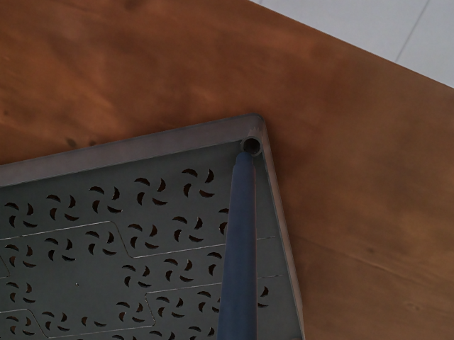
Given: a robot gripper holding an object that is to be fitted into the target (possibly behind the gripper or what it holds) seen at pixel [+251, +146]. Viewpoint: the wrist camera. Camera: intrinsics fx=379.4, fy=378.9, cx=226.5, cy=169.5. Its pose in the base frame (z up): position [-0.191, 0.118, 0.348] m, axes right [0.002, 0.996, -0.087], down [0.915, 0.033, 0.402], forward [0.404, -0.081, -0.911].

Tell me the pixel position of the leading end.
[244, 159]
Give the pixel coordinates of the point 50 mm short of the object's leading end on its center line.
[243, 194]
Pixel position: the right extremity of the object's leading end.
[253, 160]
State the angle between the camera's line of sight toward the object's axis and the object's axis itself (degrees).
26 degrees
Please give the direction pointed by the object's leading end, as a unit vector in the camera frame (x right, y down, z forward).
[0.06, -0.46, 0.88]
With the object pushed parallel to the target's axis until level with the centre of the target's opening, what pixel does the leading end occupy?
[244, 158]
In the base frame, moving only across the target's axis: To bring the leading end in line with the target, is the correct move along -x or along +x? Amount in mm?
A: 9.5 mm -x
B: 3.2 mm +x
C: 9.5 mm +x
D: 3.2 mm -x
A
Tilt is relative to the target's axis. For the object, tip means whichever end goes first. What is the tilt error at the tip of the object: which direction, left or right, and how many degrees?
Left, 2°
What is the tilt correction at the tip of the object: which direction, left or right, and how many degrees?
Right, 2°
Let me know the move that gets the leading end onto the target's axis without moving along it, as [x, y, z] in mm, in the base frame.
[-9.5, 5.0, 0.0]
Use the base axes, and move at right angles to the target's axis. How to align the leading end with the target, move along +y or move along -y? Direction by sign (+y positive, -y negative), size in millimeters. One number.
5.0
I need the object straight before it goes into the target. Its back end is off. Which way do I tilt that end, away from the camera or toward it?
Toward the camera.
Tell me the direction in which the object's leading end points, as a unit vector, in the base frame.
[-0.07, -0.03, -1.00]
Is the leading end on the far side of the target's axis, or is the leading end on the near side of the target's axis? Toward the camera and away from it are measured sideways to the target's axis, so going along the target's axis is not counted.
far side
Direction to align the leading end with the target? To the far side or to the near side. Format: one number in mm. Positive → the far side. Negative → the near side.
-9.8
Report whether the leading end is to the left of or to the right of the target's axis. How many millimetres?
left, 4.3 mm
